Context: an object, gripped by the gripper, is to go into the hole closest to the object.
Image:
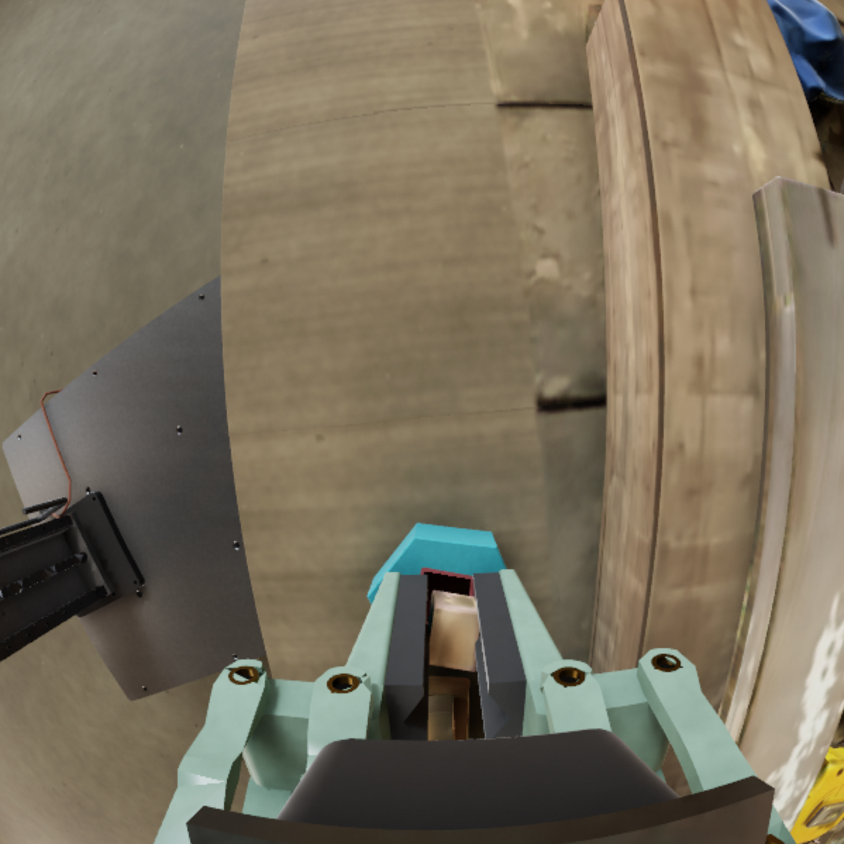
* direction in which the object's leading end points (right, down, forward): [-0.04, -0.05, 1.00]
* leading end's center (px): [452, 622]
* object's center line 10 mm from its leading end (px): [453, 637]
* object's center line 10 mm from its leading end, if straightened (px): [453, 637]
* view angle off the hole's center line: 24°
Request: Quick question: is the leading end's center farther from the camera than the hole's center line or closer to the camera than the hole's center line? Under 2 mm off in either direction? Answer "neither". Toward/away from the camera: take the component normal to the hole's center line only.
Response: farther
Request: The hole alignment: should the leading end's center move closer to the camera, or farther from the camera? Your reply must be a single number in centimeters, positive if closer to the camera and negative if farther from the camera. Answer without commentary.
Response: 0.4
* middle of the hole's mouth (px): [446, 607]
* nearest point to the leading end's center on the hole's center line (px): [446, 610]
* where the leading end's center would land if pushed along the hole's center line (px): [452, 618]
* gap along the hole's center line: 0.3 cm
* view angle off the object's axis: 26°
